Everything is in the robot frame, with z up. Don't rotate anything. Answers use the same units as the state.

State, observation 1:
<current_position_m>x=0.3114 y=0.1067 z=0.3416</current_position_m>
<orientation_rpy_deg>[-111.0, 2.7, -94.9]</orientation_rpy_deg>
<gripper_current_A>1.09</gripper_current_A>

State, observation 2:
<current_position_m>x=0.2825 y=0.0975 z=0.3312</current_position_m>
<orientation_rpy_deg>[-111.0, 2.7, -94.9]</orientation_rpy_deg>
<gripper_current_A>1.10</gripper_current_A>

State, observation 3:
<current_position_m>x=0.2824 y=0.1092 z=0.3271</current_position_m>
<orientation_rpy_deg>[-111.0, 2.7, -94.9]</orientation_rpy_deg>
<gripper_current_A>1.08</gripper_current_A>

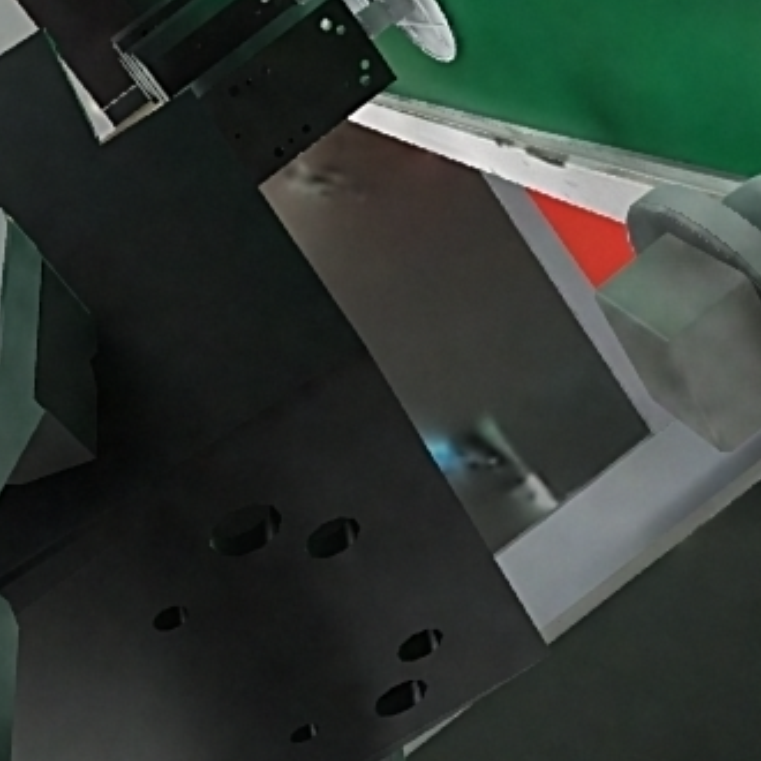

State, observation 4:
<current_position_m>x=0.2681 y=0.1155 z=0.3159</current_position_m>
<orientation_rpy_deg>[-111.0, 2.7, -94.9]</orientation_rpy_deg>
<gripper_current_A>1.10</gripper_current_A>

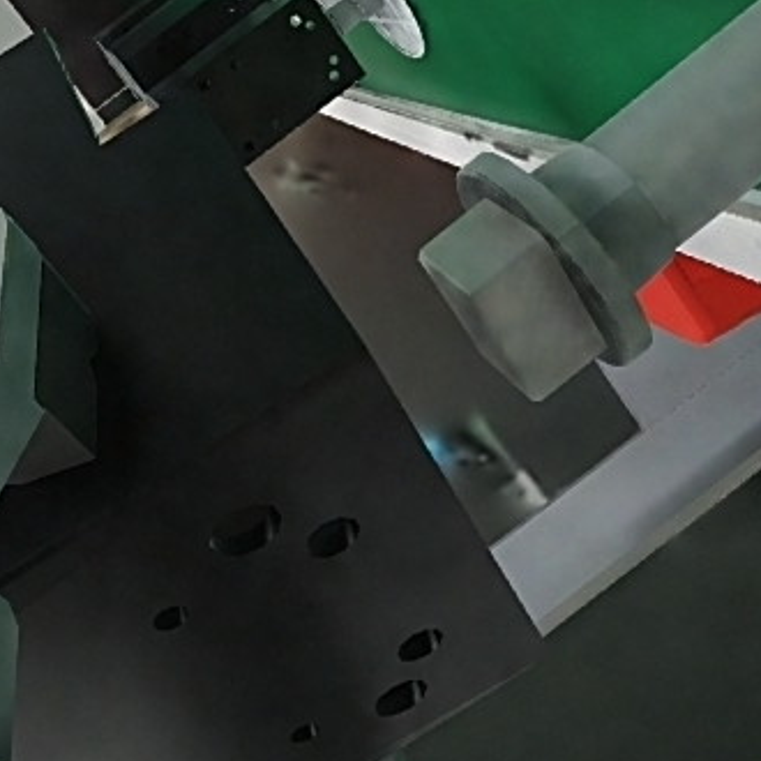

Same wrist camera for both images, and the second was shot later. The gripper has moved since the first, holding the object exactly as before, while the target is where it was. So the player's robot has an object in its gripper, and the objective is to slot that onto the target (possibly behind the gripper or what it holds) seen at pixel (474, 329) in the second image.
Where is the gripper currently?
x=0.2681 y=0.1155 z=0.3159
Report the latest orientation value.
[-111.0, 2.7, -94.9]
